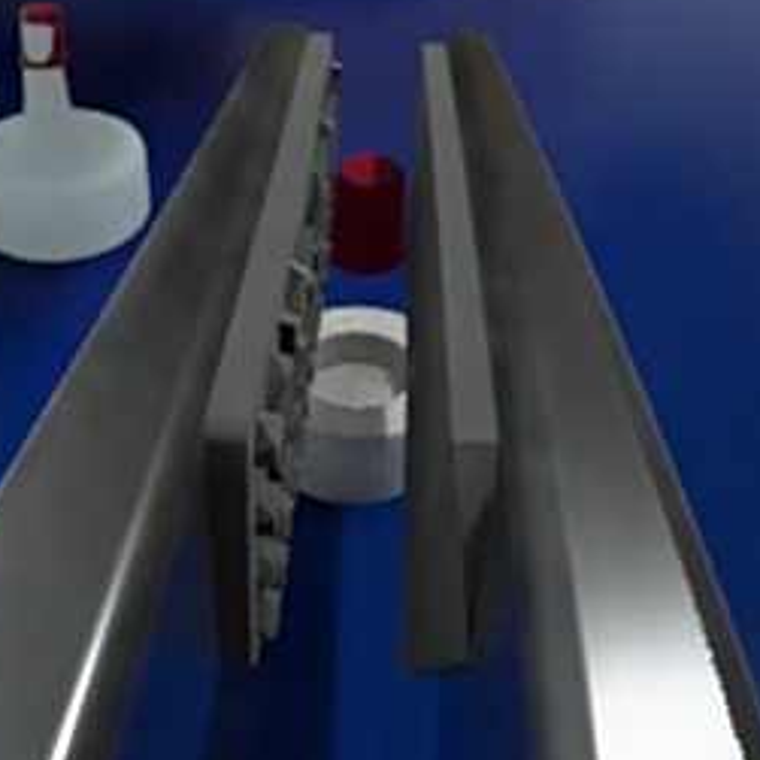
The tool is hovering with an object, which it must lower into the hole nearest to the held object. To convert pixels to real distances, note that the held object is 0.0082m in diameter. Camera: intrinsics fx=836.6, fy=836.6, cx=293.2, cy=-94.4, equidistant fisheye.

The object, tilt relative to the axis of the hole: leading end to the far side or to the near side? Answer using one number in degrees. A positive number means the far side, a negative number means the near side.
1.5
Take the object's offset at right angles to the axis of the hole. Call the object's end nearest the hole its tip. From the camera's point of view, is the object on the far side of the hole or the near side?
The near side
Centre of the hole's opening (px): (357, 367)
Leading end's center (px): (365, 251)
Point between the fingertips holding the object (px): (372, 149)
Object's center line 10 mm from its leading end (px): (371, 169)
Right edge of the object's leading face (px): (406, 253)
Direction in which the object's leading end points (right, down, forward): [-0.02, 0.97, 0.24]
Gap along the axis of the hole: 23 mm
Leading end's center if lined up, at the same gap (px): (365, 217)
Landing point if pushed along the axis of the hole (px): (356, 404)
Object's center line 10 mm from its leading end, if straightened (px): (369, 167)
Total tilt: 1.9°
